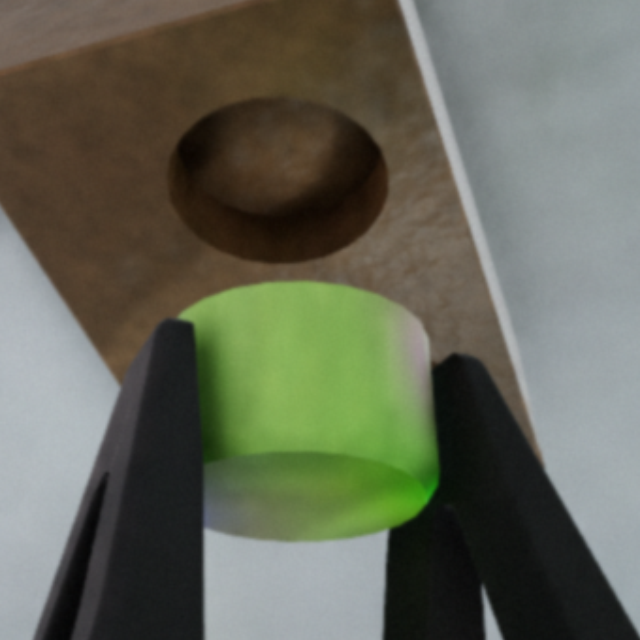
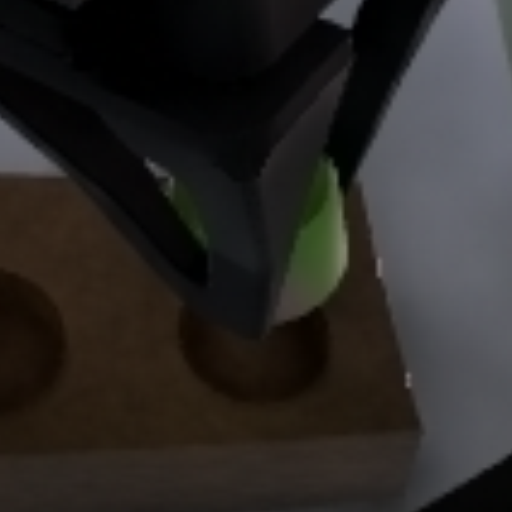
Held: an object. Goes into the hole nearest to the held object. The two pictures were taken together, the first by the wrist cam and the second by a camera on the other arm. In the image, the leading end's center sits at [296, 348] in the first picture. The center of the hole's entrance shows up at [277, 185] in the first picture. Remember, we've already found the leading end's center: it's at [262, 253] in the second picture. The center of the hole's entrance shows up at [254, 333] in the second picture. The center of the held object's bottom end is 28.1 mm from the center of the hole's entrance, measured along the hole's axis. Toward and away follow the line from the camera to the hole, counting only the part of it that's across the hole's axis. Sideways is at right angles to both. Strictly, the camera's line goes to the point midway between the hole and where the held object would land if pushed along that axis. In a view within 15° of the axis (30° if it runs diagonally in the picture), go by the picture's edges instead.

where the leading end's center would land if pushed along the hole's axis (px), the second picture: [252, 345]

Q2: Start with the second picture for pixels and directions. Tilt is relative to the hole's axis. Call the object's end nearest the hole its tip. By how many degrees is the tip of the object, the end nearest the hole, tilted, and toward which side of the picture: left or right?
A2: 13° to the right

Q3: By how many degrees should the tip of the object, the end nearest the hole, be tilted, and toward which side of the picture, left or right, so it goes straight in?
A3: 13° to the left
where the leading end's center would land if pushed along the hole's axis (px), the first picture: [297, 185]
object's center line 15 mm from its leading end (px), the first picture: [296, 481]

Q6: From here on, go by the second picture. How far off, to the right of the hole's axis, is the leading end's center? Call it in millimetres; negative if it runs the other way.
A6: -0.2
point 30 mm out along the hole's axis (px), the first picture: [272, 361]

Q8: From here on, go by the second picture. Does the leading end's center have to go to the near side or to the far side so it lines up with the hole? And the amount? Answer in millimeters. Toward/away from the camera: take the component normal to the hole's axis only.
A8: far side, 2.8 mm

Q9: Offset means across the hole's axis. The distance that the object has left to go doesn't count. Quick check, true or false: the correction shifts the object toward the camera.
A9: False

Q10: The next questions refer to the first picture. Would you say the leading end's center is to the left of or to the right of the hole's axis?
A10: right

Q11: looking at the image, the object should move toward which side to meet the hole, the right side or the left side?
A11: the left side
